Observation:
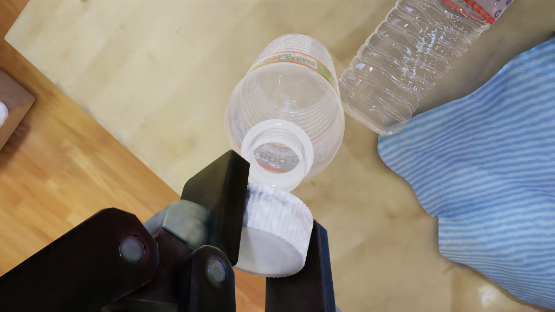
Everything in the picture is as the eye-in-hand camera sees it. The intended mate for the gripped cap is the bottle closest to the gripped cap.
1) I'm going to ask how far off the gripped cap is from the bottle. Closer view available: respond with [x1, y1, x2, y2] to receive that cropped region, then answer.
[130, 52, 390, 312]
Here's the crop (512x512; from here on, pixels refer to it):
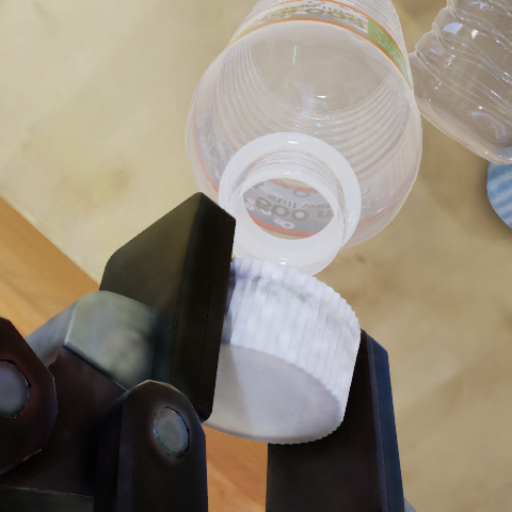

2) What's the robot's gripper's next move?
Tilt the gripped cap's back end 26 degrees nearer to the camera, pivoting on its leading end. Shift the gripped cap 0.0008 m to the left and 0.0034 m further from the camera. Then guide it straight on.

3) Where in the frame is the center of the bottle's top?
x=283, y=228

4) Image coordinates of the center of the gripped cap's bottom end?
x=266, y=316

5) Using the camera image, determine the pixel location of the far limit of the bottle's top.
x=270, y=280

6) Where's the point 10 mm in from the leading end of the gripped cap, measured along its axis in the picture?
x=251, y=370

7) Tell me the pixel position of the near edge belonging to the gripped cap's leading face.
x=278, y=260

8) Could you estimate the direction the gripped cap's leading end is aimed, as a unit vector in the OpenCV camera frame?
[0.21, -0.73, 0.65]

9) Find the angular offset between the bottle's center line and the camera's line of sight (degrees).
26

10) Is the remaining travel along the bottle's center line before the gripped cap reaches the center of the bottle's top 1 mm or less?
No

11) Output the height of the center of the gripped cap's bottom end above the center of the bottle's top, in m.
0.0398

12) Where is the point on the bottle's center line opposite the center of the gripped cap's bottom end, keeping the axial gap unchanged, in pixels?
x=257, y=332

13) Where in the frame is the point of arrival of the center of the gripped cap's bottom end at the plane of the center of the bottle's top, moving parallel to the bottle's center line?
x=290, y=214
